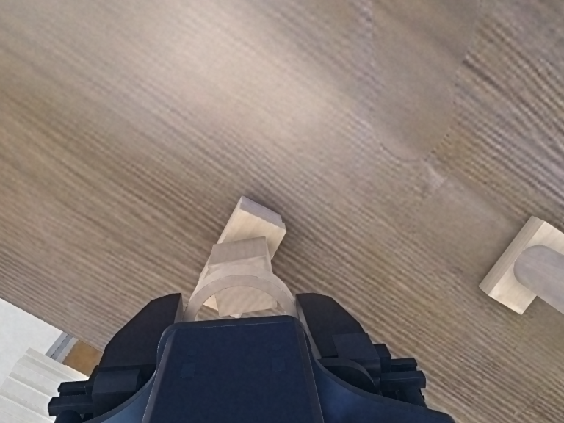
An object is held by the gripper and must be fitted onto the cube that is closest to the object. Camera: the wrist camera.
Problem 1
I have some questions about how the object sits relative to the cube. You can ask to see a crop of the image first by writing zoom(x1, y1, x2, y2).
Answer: zoom(100, 153, 370, 423)
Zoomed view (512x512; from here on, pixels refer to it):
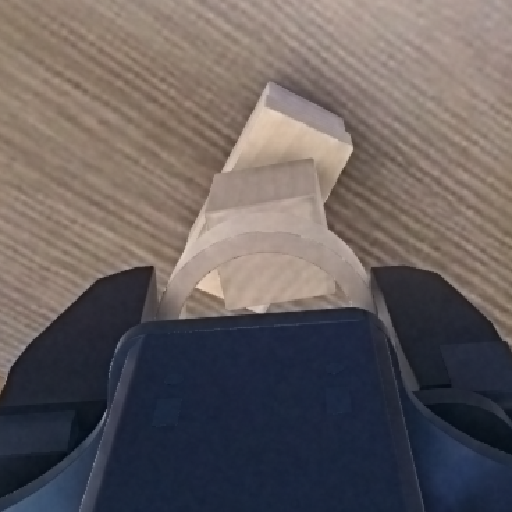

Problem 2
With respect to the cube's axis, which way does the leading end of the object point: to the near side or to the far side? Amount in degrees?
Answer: 8 degrees to the far side

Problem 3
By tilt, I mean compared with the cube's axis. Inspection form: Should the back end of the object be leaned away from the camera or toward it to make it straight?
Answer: The back end should be leaned 8° away from the camera.

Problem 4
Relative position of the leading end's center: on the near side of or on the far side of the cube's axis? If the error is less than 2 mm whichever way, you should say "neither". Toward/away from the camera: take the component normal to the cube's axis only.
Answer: near side

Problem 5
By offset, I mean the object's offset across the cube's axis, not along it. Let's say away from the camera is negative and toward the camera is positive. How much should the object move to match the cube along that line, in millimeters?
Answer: -9.4 mm

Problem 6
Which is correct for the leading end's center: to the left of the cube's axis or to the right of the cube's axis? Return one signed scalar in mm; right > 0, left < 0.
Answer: 0.5

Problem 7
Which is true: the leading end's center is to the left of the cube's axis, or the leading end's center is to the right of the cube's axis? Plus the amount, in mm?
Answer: 0.5 mm right
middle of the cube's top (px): [270, 254]
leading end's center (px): [270, 312]
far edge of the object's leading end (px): [264, 412]
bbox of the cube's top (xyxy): [202, 193, 336, 313]
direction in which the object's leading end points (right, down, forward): [-0.07, -0.11, 0.99]
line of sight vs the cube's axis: 24 degrees
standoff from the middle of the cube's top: 48.6 mm
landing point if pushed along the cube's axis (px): [274, 220]
